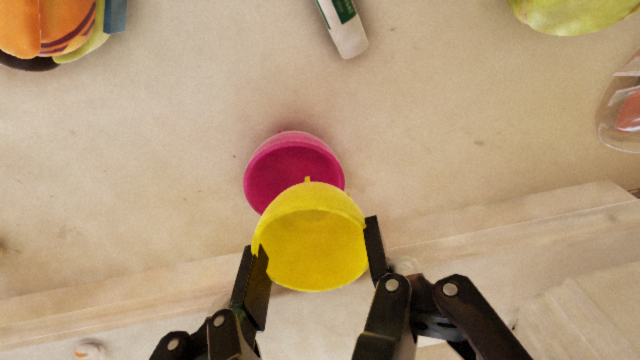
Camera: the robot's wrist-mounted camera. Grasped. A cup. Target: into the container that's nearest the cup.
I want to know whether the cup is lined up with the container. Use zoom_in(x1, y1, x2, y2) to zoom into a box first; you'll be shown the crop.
zoom_in(140, 90, 400, 350)
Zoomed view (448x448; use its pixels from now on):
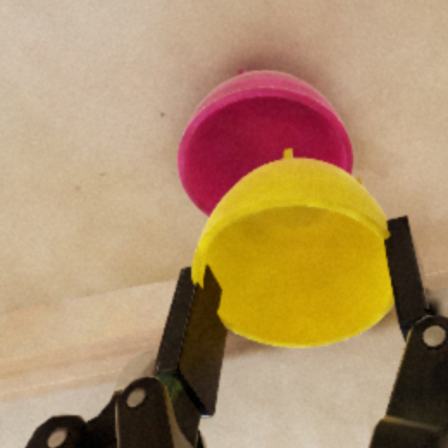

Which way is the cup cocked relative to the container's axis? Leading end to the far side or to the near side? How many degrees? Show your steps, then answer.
If it were straight, the cup would be seen about 39° from end-on
It's seen about 39° from end-on
Its tail end leans 39 - 39 = 0°
Answer: 0°

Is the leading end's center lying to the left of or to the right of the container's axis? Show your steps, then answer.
Leading end at [299, 203], container at [266, 168]
Gap along the axis ≈ 10.2 mm
Pushed straight in, it lands at [297, 185]
Its miss has a component of 29.6 px right
Scale that way ≈ 2.94 px/mm
Offset = 29.6 / 2.94 = 10.1 mm
Answer: right

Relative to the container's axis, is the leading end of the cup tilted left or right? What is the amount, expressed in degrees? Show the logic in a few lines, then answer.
Leading end at [299, 203]
30 mm back along its center line: [298, 270]
If it were straight, that would be at [306, 270]
The difference has a component of 8.3 px left
At about 3.51 px/mm, that's 8.3 / 3.51 = 2.4 mm
Its tail end leans asin(2.4 / 30) = 5° that way, so its leading end points right
Answer: right, 5°

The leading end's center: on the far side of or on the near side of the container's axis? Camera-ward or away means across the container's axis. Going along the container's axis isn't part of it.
far side

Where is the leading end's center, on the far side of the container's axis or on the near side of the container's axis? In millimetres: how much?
far side, 8.1 mm
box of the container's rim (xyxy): [184, 96, 346, 229]
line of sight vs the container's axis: 35°
